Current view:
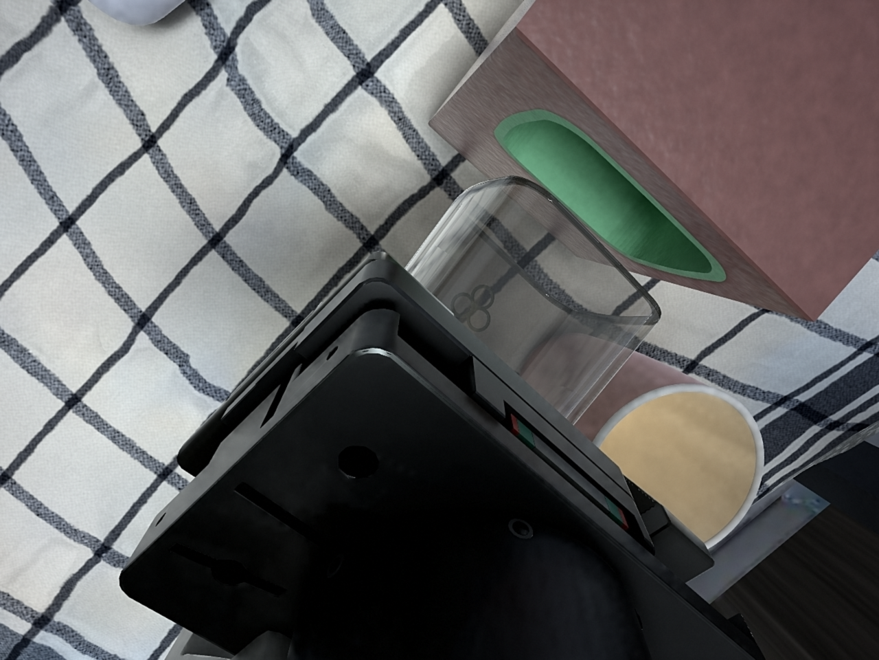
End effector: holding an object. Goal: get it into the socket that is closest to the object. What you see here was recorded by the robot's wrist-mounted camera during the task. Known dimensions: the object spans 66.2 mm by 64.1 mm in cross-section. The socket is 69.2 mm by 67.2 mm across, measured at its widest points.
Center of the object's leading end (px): (550, 254)
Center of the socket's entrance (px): (597, 200)
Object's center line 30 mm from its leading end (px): (493, 327)
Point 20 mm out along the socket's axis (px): (556, 249)
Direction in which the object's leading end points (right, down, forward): [0.61, -0.78, 0.12]
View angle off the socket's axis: 76°
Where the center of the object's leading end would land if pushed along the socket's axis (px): (596, 198)
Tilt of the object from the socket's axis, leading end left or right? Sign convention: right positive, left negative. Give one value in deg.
-2
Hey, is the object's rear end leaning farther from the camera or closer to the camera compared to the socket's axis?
Closer
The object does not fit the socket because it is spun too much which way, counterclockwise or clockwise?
clockwise
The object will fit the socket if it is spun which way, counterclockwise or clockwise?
counterclockwise
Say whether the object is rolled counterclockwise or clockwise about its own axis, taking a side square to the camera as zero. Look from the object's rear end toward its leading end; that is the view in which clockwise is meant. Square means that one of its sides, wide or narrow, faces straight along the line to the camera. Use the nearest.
Clockwise
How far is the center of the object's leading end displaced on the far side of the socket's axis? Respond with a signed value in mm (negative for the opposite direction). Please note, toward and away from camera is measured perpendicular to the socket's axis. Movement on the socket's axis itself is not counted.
-0.5
